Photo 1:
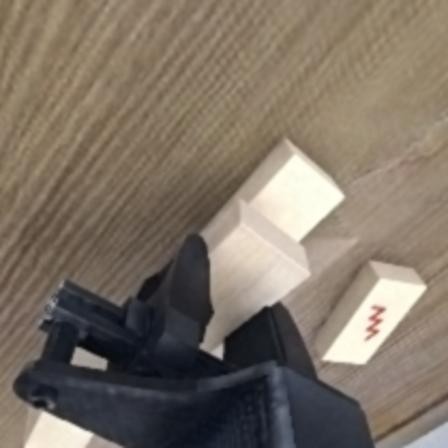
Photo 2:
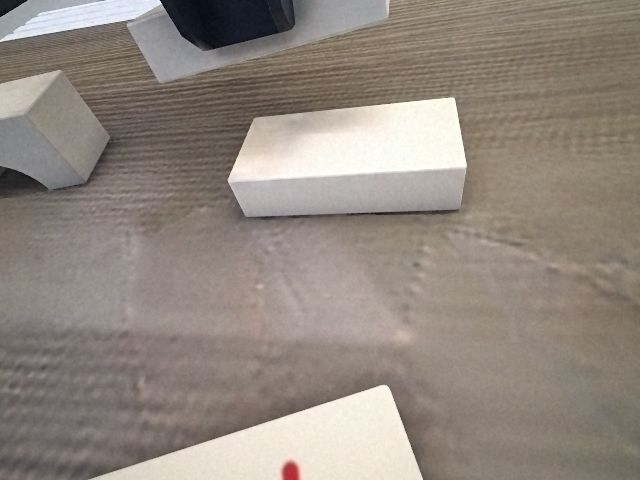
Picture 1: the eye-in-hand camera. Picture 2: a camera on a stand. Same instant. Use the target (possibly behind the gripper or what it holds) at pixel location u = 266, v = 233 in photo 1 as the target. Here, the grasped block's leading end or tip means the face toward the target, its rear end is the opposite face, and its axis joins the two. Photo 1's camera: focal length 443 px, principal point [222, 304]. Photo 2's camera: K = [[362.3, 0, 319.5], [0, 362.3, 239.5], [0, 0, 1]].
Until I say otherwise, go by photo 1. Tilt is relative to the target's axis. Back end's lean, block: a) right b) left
b
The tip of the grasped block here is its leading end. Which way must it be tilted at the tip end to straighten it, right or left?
left
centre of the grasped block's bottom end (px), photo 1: [215, 276]
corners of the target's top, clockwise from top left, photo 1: [295, 153], [347, 197], [243, 296], [189, 268]
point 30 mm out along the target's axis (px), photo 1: [286, 282]
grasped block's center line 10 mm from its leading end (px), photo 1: [215, 295]
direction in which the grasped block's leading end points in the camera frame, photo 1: [-0.01, -0.70, 0.71]
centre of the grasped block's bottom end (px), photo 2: [276, 37]
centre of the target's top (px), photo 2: [343, 137]
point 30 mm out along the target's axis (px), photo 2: [323, 18]
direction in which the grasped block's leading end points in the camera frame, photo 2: [0.28, 0.70, 0.65]
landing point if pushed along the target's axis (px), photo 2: [295, 107]
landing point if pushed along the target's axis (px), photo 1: [206, 242]
